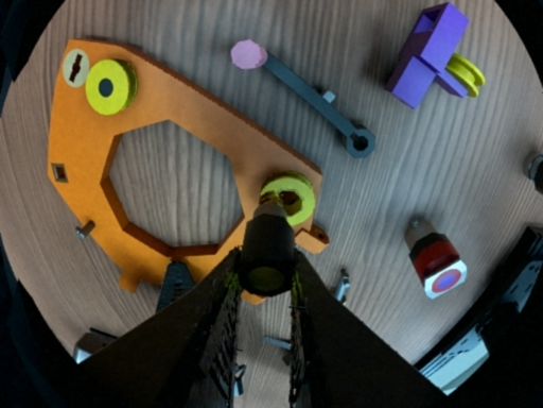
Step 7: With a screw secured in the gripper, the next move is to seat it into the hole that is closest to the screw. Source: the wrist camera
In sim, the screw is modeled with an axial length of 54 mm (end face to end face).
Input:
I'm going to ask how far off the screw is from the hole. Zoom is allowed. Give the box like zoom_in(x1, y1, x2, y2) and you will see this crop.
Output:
zoom_in(180, 140, 330, 290)
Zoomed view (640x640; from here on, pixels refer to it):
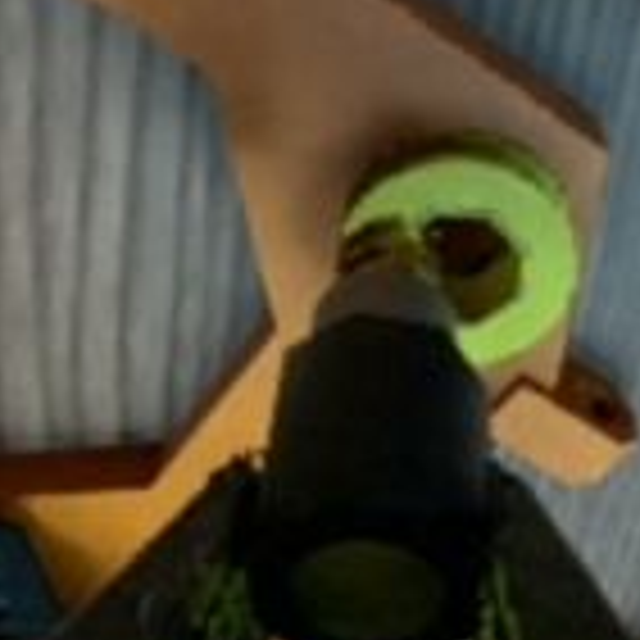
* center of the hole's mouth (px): (456, 270)
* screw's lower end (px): (389, 253)
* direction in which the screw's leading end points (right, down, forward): [0.03, -0.54, 0.84]
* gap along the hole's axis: 18.0 mm
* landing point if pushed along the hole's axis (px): (395, 185)
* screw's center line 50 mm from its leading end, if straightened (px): (362, 557)

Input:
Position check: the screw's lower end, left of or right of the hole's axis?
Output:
left

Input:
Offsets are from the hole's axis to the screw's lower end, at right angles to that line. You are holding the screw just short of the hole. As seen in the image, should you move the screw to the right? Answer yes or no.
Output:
Yes

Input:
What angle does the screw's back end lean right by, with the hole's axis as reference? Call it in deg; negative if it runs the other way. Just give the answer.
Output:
1

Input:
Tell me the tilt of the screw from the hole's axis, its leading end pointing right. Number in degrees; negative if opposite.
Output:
-1

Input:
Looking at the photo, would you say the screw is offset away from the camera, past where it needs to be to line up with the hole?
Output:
No
